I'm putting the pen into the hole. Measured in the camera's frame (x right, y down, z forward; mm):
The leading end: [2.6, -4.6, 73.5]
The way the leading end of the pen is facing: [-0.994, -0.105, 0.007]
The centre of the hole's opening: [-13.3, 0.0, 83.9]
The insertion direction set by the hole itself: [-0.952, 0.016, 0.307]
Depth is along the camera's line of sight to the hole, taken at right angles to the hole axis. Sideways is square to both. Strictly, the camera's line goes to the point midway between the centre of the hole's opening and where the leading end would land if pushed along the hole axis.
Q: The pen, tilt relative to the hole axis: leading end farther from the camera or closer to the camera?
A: closer
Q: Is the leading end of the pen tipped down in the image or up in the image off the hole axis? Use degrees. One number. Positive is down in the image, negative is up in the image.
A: -8
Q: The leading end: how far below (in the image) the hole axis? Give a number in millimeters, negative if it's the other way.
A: -4
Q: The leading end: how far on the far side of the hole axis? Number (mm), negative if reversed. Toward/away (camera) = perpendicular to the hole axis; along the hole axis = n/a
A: -5
